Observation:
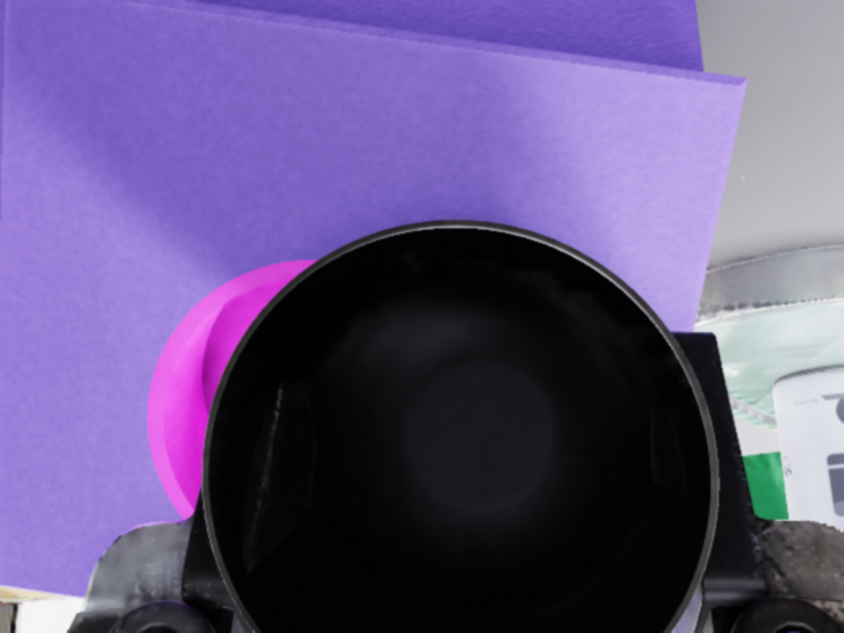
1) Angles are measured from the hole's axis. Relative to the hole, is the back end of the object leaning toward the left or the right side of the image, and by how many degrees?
Toward the left side, 7 degrees
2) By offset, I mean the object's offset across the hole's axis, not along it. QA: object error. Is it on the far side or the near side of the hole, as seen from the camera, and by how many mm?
Near side, 8.7 mm
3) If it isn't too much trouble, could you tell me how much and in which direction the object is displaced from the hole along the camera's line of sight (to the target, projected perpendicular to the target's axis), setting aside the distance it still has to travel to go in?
8.7 mm toward the camera
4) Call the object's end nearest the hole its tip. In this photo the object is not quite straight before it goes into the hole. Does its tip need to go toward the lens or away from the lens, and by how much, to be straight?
Toward the lens, 15°
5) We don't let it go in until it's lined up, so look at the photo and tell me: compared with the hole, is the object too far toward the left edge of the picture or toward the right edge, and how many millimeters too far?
Toward the right edge, 24.7 mm
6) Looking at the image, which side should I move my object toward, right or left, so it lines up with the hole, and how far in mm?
Left, 24.7 mm
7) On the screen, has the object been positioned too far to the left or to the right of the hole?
It has been positioned too far to the right.
